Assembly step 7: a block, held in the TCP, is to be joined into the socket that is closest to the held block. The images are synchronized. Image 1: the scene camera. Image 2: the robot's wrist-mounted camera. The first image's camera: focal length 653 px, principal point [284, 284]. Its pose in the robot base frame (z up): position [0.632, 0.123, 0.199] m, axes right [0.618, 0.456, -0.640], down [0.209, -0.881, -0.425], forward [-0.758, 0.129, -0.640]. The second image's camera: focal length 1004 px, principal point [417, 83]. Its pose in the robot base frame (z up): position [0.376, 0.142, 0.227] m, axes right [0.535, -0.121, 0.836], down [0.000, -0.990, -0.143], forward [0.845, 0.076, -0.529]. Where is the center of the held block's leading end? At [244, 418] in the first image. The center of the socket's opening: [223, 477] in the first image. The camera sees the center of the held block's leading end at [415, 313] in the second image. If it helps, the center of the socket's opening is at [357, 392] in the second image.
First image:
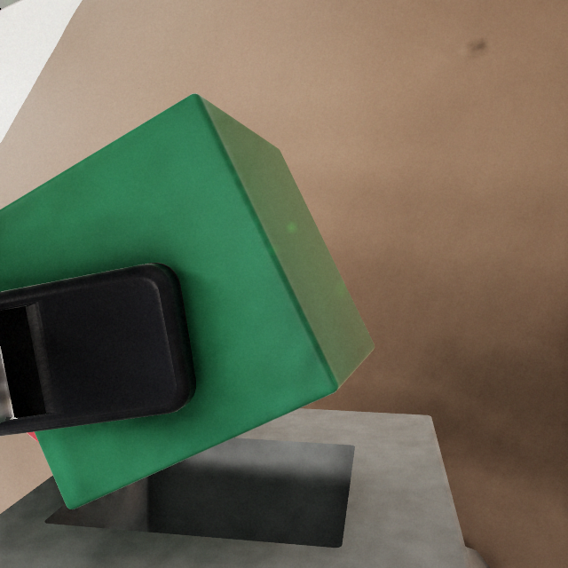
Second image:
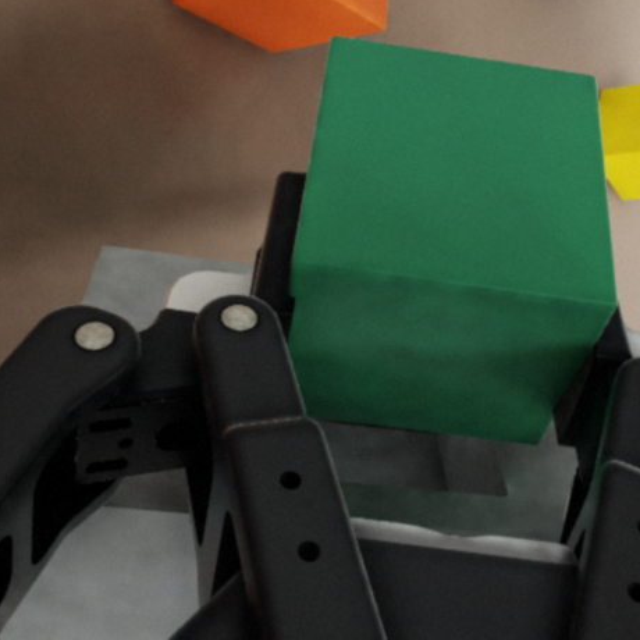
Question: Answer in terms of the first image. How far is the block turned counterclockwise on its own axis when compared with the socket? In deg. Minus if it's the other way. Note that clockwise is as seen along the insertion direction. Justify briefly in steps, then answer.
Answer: Across its leading end, its midline runs from [137, 467] to [362, 365]
Matched to the socket, that would run from [132, 470] to [363, 363]
So it's rolled about 5° clockwise
=> -5
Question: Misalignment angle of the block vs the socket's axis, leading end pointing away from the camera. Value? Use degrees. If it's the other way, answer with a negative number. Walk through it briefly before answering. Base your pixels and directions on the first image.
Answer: If it were straight, the block would be seen about 74° from end-on
It's seen about 86° from end-on
Its rear end leans 86 - 74 = 12° away from the camera, so its leading end points toward the camera
=> -12
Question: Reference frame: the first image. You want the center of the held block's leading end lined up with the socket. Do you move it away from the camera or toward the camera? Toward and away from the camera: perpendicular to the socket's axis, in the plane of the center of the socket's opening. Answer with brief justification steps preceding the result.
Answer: The first image: leading end at [244, 418], socket at [223, 477]
The second image: leading end at [415, 313], socket at [357, 392]
Let g be the gap along the axis, d the offset away from the first image's camera, and s the offset to the right in the first image
s ≈ 3.9 mm
In the first image it looks 10.3 mm out along the axis: 0.93 g + 0.36 d - 0.01 s = 10.3
In the second image it looks 7.6 mm across the axis (right is positive): -0.91 d - 0.41 s = 7.6
Solving: g = 15.0 mm, d = -10.1 mm
=> Away
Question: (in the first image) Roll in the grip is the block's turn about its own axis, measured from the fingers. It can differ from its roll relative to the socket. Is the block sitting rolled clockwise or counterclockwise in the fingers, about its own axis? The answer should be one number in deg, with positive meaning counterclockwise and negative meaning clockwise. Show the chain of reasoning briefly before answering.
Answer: Across its leading end, its midline runs from [137, 467] to [362, 365]
Square in the fingers, that would run from [137, 467] to [362, 365]
So it's rolled about 0°
=> 0
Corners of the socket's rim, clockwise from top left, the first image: [42, 523], [148, 432], [355, 445], [341, 548]
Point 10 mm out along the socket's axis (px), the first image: [224, 429]
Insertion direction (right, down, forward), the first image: [-0.01, 1.00, 0.08]
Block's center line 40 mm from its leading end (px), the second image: [453, 187]
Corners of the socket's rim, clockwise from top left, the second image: [233, 306], [462, 334], [509, 497], [216, 470]
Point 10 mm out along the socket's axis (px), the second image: [367, 347]
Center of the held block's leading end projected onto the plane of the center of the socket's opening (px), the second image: [399, 378]
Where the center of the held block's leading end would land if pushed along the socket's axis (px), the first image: [243, 498]
